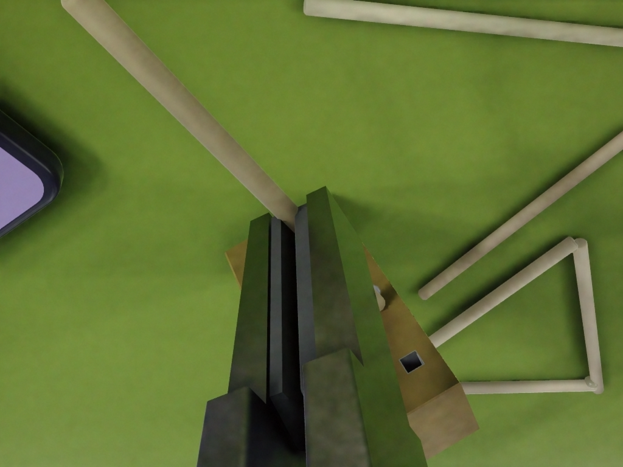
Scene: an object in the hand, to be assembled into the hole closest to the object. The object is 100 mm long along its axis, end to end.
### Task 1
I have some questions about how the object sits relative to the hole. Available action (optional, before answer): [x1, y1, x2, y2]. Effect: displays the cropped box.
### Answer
[320, 240, 420, 340]
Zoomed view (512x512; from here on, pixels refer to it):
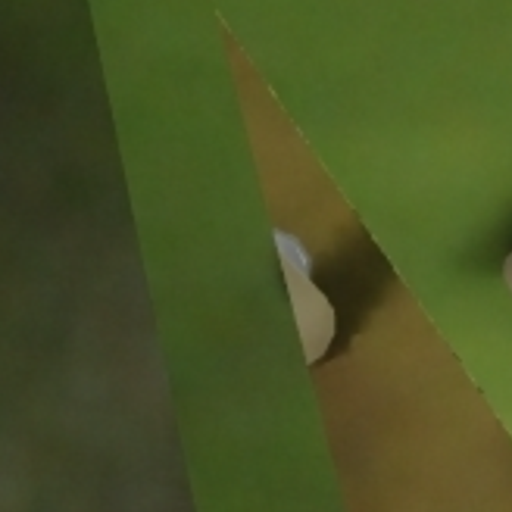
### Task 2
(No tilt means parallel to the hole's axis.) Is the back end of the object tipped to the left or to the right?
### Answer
left
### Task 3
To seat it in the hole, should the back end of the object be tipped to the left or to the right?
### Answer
right
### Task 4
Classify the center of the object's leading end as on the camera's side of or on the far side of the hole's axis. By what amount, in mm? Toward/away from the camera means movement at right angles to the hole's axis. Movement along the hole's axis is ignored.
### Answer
Camera's side, 4.7 mm
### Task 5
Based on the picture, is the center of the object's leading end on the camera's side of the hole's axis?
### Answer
Yes
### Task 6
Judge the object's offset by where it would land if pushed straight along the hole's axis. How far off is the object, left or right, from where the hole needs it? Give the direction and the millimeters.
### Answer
0.9 mm right
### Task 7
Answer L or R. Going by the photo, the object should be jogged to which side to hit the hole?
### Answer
L
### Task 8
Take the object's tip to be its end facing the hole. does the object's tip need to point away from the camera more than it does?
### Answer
no
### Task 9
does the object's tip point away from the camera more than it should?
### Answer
yes
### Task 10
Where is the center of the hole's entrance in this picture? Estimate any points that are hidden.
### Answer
(248, 280)
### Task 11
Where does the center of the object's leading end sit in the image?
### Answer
(297, 332)
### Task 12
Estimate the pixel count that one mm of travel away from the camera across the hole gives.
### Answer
16.3
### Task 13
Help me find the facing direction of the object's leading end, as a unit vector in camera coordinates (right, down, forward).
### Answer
[0.44, 0.46, 0.77]
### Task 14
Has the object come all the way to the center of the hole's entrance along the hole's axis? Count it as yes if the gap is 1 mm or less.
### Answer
Yes
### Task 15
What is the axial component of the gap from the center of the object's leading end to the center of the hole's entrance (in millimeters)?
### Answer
0.7 mm
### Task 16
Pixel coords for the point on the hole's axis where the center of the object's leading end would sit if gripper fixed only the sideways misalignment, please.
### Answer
(244, 272)
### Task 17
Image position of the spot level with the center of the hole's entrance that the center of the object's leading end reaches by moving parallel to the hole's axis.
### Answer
(301, 341)
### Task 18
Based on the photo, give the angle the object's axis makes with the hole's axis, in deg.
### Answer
12 deg
